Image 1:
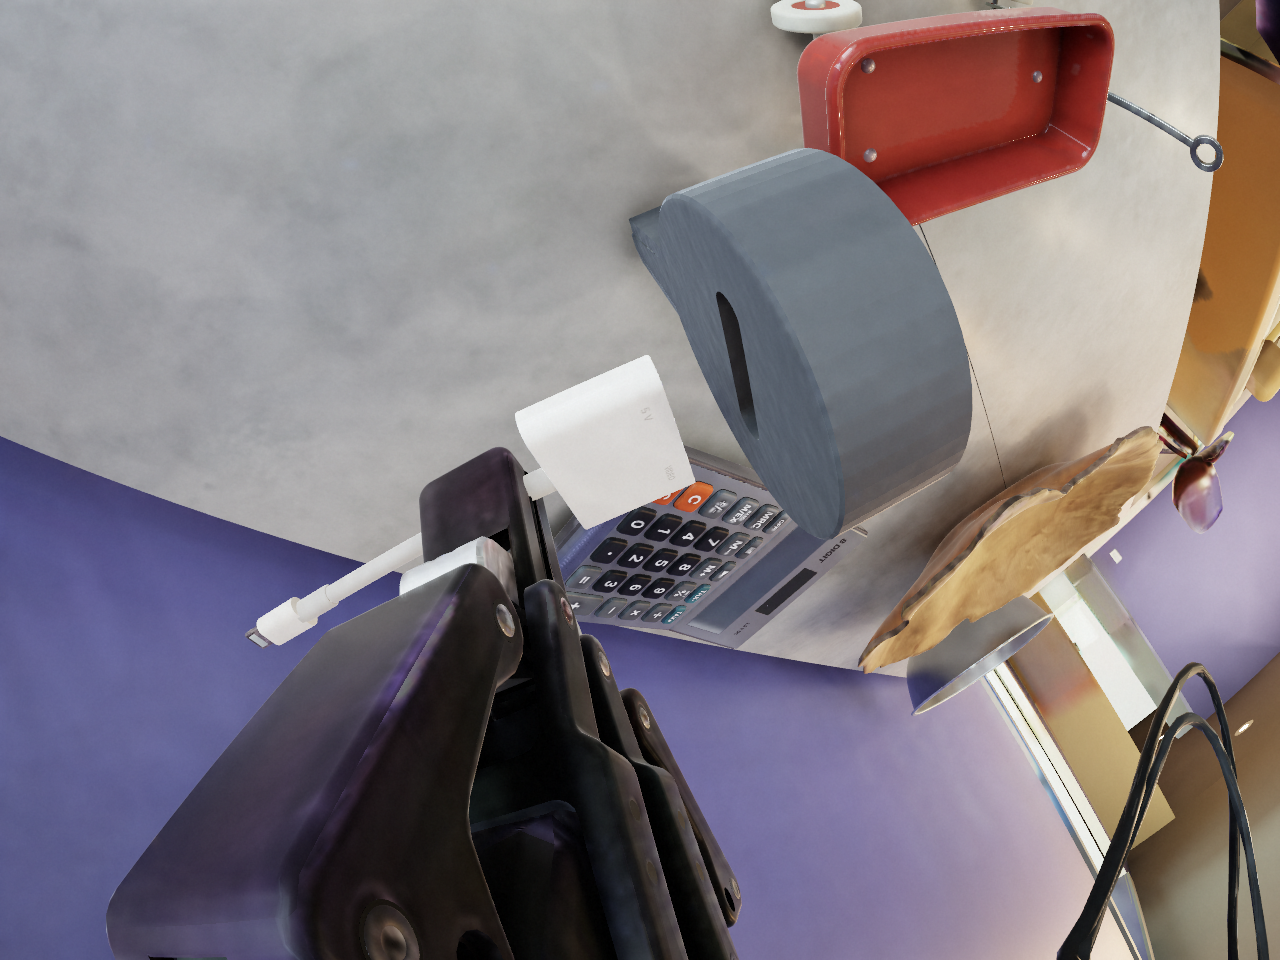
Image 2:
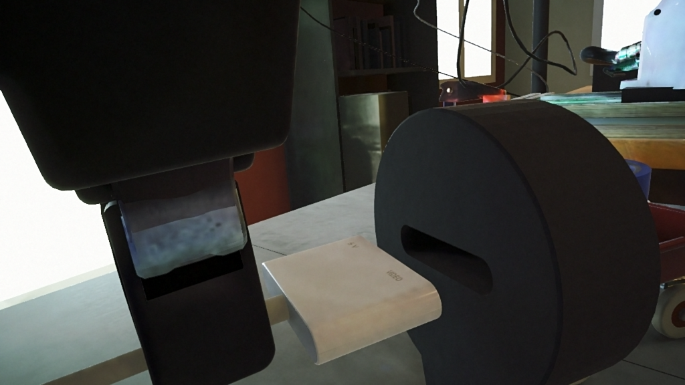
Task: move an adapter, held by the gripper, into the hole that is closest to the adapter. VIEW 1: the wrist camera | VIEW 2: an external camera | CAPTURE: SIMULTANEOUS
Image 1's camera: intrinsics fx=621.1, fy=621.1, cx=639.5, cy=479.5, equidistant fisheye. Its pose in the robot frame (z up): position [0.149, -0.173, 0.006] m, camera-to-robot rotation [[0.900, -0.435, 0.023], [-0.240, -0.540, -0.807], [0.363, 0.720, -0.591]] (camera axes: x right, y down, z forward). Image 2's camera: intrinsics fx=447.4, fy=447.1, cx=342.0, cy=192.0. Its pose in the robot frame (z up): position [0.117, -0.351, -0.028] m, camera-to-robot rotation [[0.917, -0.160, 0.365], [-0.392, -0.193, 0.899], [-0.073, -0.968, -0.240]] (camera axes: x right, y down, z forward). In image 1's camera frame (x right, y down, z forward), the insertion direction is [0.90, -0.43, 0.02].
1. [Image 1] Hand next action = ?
Swing the adapter's tail end 2° toward the bottom of the picture and 3° to the near side, pivoting on its leading end. Roll it 3° counterclockwise, as seen from its tail end. Shift the adapter 3.8 mm toward the top of the picture and 2.4 mm to the near side. Then slide it straight in.
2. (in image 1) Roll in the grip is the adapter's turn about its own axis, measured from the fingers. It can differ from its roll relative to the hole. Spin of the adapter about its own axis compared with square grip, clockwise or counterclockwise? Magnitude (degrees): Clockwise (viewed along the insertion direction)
clockwise, 4°
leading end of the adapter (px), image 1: (674, 424)
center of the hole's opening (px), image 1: (739, 372)
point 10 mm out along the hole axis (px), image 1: (694, 393)
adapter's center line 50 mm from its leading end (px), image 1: (448, 523)
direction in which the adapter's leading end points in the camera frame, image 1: [0.92, -0.40, -0.03]
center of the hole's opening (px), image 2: (439, 255)
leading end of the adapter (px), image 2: (392, 270)
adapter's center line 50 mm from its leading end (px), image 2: (164, 346)
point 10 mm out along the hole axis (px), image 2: (405, 264)
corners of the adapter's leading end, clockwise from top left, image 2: (355, 231), (440, 287), (443, 324), (358, 259)
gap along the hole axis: 15.9 mm
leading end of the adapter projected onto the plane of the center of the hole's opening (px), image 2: (449, 256)
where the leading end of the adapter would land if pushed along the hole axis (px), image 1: (745, 390)
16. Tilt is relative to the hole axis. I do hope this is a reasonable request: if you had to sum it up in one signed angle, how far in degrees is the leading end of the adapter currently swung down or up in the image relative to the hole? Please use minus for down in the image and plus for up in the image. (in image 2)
+4°
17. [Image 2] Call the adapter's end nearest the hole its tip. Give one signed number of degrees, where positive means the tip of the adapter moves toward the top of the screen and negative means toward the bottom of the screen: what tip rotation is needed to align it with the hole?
-4
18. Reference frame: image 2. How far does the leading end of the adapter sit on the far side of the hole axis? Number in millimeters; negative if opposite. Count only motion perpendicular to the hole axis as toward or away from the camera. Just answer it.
-4.4
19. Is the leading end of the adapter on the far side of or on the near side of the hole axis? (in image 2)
near side
